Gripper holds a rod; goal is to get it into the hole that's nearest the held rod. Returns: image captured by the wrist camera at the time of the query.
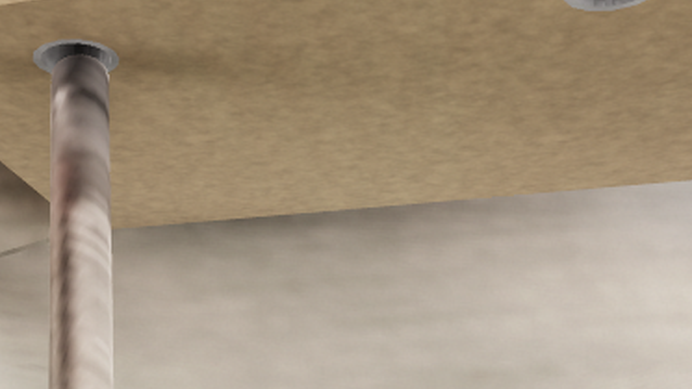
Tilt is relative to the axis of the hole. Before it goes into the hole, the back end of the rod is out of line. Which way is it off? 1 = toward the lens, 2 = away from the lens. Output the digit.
1
